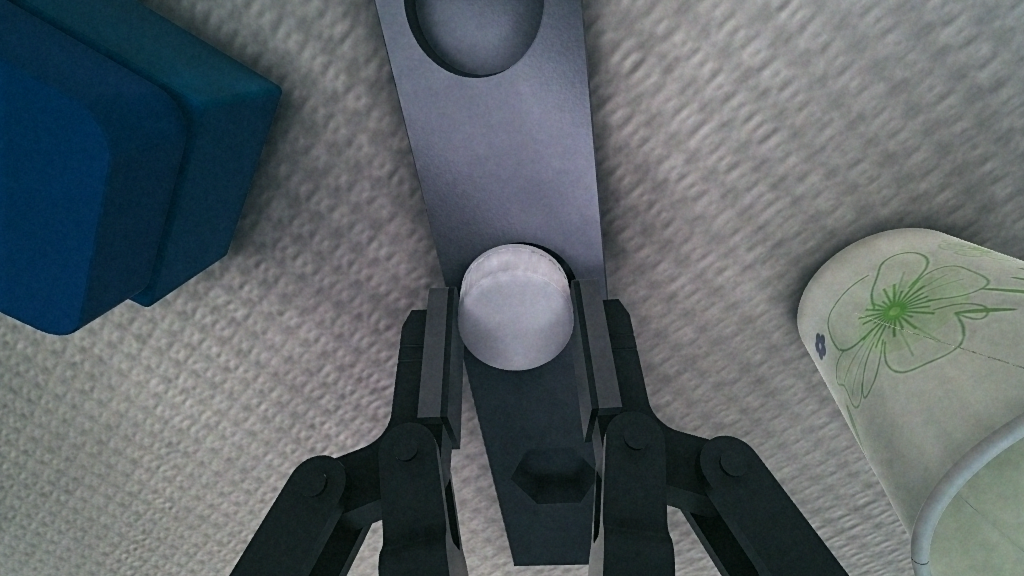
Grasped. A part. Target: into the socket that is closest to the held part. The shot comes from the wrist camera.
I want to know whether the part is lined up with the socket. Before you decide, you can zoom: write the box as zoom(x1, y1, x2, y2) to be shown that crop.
zoom(400, 180, 600, 380)
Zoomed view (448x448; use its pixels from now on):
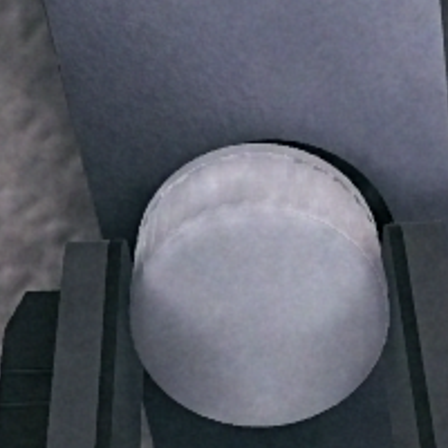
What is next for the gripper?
Swing the part's rear end 5 degrees left, pivoting on its leading end. Move the part 2.3 mm right. Then guide it straight in.
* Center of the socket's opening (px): (275, 253)
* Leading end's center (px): (257, 254)
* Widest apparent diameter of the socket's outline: 245 px
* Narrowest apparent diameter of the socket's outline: 215 px
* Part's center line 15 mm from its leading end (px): (259, 312)
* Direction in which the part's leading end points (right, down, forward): [-0.01, -0.45, 0.89]
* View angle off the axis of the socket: 28 degrees
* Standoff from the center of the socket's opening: 1.7 mm
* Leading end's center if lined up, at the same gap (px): (274, 259)
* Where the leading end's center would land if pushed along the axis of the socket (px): (258, 248)
